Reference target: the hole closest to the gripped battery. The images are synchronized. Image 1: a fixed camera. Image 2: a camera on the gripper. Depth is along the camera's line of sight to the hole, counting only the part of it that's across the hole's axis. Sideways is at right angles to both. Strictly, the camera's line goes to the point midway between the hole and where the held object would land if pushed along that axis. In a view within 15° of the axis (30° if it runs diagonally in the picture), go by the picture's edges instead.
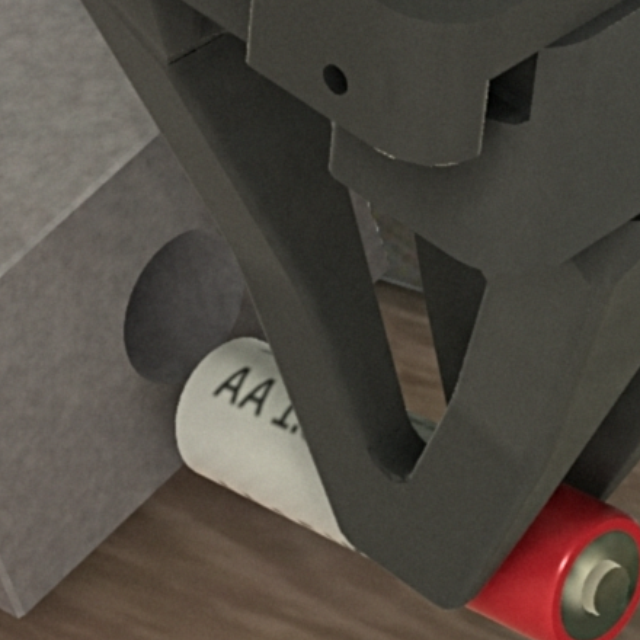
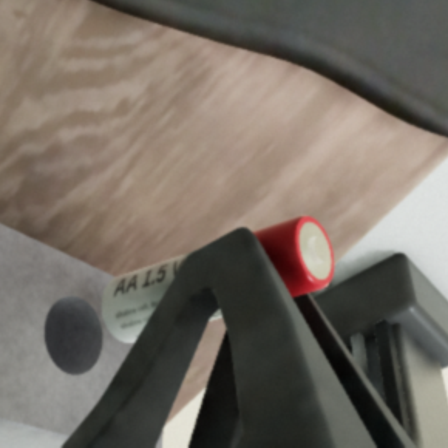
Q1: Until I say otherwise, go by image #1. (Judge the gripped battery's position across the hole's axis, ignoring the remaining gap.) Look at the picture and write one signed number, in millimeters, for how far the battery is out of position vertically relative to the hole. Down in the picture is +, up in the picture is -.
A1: +6.8 mm
